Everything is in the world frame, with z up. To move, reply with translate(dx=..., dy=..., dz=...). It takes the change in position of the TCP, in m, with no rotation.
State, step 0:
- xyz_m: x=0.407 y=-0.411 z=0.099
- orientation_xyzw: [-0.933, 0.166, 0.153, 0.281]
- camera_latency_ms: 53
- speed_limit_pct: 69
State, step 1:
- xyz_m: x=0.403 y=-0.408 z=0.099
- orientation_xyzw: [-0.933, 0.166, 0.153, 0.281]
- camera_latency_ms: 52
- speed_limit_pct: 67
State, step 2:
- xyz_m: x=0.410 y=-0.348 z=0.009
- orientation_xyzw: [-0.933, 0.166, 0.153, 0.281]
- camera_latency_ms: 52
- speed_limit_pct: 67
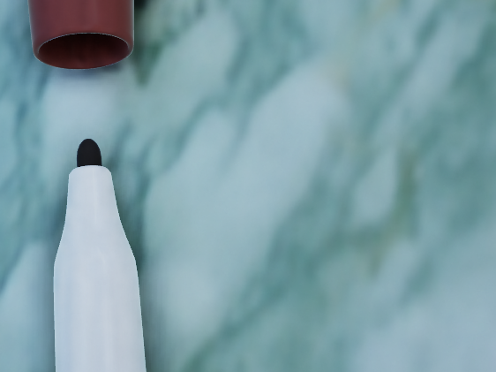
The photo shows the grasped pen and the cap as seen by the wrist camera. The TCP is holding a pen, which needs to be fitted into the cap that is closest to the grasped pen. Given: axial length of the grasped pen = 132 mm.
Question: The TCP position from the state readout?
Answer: x=0.410 y=-0.348 z=0.009
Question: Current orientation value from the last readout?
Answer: [-0.933, 0.166, 0.153, 0.281]
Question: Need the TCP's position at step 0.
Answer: x=0.407 y=-0.411 z=0.099
